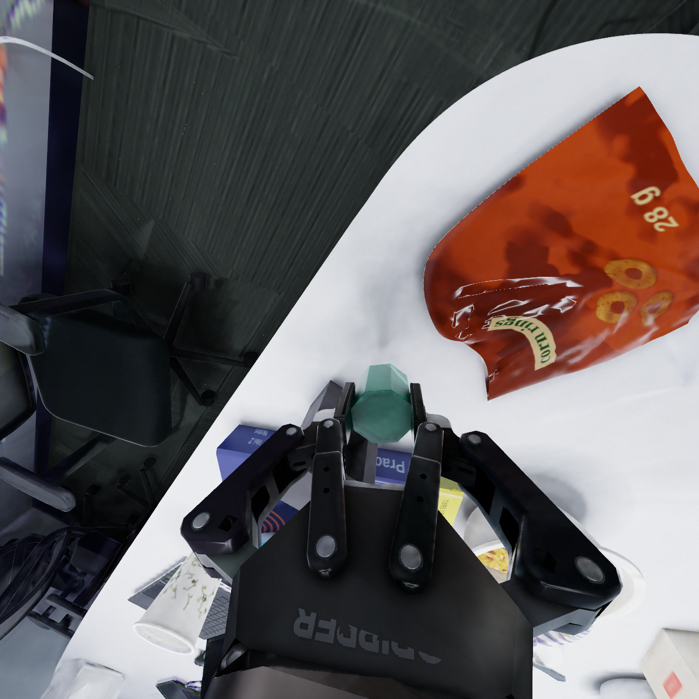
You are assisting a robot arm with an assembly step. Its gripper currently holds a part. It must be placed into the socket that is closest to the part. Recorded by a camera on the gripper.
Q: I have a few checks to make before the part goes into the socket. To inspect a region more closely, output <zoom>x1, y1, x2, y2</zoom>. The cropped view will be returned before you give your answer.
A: <zoom>260, 360, 440, 540</zoom>
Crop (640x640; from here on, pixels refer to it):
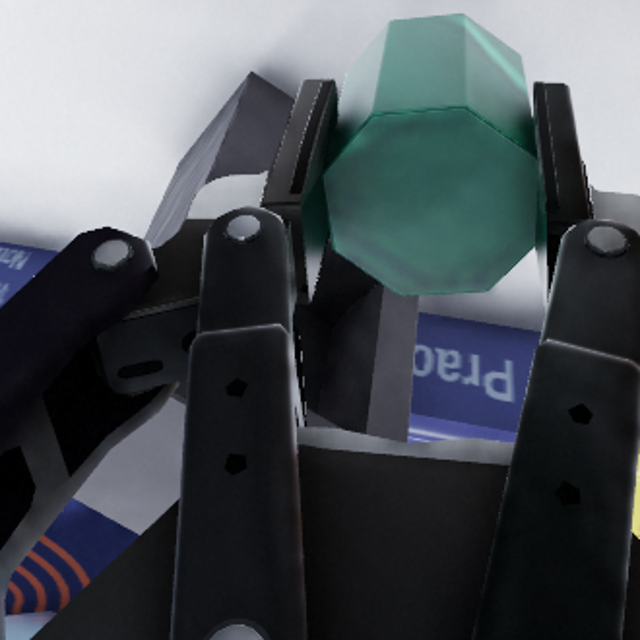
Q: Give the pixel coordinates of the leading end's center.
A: (376, 207)
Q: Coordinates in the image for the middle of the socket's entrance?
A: (300, 305)
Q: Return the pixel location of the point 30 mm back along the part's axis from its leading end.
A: (471, 106)
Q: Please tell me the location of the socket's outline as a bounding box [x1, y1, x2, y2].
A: [193, 189, 385, 442]
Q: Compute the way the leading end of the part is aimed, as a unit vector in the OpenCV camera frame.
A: [-0.57, 0.73, 0.36]
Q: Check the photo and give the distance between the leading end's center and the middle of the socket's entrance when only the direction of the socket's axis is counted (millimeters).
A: 32 mm
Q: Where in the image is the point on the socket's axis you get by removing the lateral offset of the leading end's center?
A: (387, 219)
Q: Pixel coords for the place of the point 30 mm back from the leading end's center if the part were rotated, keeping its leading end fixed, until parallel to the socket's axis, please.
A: (469, 113)
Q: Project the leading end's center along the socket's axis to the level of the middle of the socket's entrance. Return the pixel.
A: (290, 294)
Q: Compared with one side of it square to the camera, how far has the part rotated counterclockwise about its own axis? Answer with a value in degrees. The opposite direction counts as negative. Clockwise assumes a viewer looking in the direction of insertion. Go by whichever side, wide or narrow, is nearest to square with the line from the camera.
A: 20
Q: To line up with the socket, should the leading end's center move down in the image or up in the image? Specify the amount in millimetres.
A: down, 3 mm
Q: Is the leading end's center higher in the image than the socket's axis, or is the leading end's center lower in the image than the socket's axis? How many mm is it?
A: higher, 3 mm
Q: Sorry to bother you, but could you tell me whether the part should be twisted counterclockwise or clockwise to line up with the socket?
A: Counterclockwise
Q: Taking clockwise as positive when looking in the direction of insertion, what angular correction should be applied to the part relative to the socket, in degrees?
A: -3°
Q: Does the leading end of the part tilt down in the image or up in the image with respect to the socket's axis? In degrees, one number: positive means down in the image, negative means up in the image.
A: 1
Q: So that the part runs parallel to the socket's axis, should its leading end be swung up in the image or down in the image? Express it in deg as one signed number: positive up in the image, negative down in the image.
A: 1
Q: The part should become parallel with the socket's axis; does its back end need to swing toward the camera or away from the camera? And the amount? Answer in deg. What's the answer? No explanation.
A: toward, 5 deg
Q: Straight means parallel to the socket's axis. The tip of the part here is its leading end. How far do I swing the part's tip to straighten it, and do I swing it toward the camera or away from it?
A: 5°, away from the camera
